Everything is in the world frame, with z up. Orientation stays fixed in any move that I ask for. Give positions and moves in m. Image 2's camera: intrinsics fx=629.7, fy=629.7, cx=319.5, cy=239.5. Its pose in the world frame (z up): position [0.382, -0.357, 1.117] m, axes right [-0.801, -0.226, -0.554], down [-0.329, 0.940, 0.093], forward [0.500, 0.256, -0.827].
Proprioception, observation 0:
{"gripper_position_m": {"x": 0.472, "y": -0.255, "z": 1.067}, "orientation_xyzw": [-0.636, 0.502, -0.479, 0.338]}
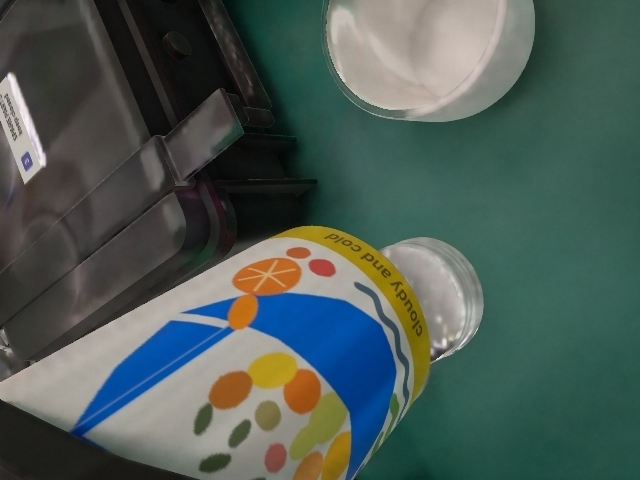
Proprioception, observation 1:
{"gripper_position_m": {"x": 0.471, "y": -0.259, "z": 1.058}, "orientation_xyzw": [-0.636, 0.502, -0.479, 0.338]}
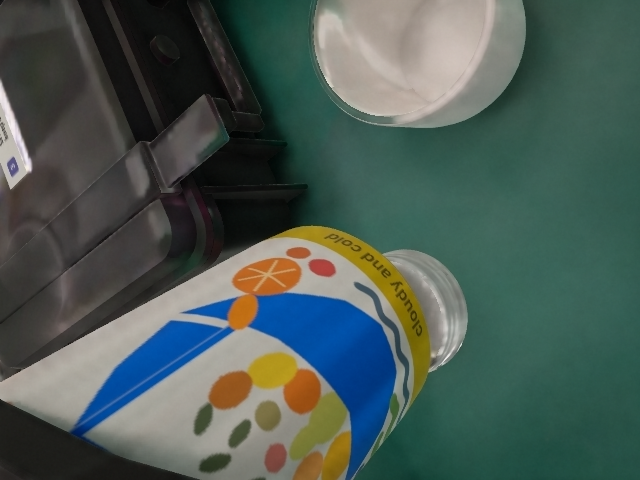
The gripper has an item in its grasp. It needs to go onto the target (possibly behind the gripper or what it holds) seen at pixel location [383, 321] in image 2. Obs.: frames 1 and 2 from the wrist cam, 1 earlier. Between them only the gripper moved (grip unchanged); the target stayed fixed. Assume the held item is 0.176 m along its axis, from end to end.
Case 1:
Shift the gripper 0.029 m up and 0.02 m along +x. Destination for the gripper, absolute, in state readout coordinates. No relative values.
{"x": 0.491, "y": -0.259, "z": 1.087}
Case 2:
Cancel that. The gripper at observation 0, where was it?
{"x": 0.472, "y": -0.255, "z": 1.067}
